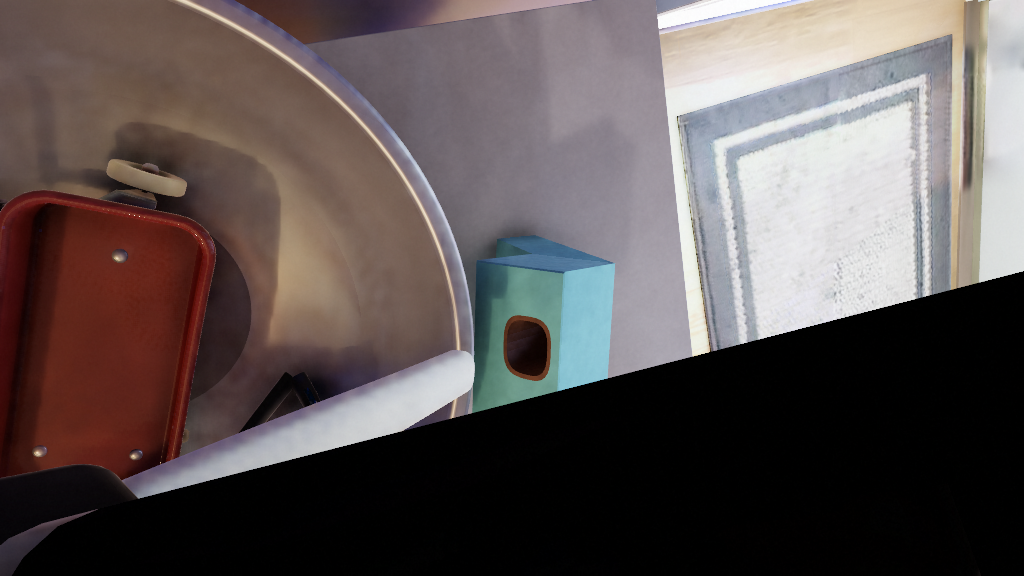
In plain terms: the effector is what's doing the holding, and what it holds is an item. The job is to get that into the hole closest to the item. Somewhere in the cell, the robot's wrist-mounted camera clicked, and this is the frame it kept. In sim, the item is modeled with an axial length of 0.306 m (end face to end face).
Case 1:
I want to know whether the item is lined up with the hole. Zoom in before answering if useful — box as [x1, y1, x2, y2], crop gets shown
[360, 200, 640, 480]
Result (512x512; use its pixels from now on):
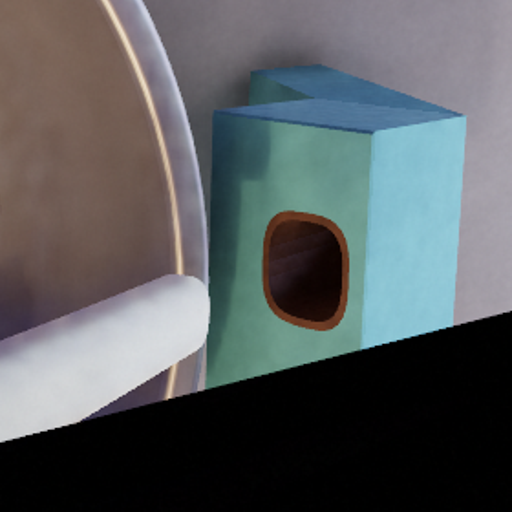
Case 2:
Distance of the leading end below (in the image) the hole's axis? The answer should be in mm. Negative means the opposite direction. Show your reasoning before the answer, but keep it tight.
Leading end at (183, 311), hole at (304, 270)
Gap along the axis ≈ 30.5 mm
Pushed straight in, it lands at (304, 271)
Its miss has a component of 0.5 px down in the image
Scale that way ≈ 6.01 px/mm
Offset = 0.5 / 6.01 = 0.1 mm
Answer: 0.1
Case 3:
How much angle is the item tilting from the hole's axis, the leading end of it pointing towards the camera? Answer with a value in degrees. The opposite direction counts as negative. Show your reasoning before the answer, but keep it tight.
If it were straight, the item would be seen about 44° from end-on
It's seen about 27° from end-on
Its rear end leans 44 - 27 = 17° closer to the camera, so its leading end points farther from the camera
Answer: -17
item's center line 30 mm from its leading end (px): (80, 359)
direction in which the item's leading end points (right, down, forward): [0.33, -0.06, 0.94]
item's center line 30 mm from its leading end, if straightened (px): (22, 365)
